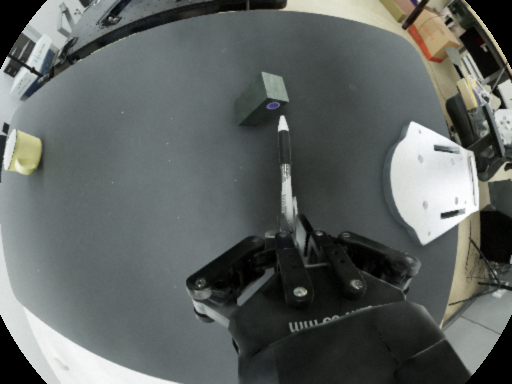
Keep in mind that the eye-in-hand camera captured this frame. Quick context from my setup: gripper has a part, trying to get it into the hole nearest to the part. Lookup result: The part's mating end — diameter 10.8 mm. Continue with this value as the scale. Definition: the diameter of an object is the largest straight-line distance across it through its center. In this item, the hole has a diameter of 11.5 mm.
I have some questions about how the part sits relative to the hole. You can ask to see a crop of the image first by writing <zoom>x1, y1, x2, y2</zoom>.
<zoom>230, 70, 330, 170</zoom>
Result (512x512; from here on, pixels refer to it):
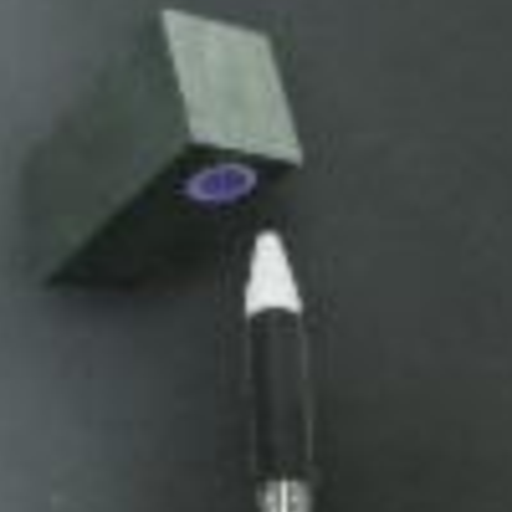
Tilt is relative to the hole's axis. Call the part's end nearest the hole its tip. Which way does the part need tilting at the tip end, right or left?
Left
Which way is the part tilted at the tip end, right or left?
Right
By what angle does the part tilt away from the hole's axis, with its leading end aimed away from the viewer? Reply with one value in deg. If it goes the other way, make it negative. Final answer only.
8
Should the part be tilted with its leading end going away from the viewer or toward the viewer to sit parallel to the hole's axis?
Toward
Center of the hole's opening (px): [221, 183]
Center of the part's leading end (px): [267, 237]
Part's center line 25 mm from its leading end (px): [275, 348]
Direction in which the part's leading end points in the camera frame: [-0.01, -0.98, 0.17]
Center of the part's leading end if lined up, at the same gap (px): [235, 244]
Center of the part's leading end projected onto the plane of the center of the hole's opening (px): [252, 177]
